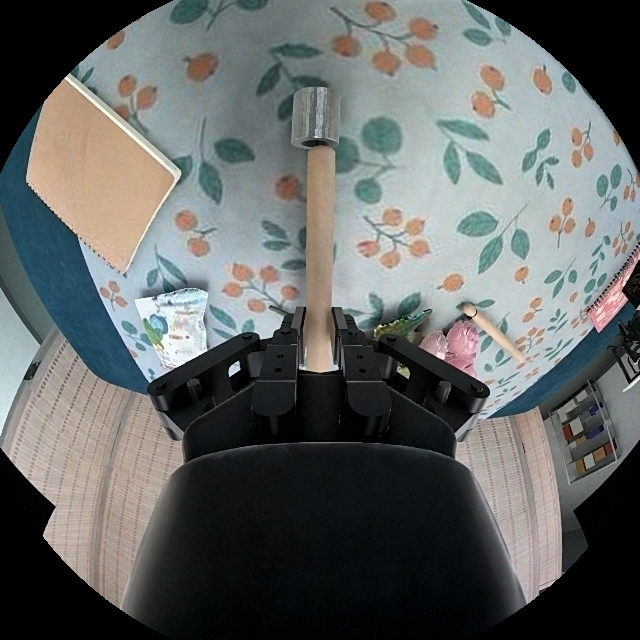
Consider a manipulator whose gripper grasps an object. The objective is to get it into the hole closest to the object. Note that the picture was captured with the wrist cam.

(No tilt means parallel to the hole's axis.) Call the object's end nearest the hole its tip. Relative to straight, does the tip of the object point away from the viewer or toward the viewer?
away

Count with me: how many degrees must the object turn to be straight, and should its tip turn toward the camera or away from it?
4 degrees, toward the camera.

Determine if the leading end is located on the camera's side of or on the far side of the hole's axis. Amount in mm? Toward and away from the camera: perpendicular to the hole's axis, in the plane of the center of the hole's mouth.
Can't tell exactly from this view: probably between 6 mm to the camera's side and 4 mm to the far side. I'd look again from closer, or from another side.

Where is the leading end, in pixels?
(321, 146)

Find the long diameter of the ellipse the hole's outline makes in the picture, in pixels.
29 px

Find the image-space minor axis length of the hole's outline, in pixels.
7 px

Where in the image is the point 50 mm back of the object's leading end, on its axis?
(320, 226)

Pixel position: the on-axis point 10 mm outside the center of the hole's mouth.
(314, 159)

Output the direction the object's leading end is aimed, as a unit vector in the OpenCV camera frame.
[0.02, -0.93, -0.37]

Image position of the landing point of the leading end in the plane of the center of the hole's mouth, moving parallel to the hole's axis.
(321, 144)

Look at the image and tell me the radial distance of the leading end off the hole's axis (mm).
4 mm
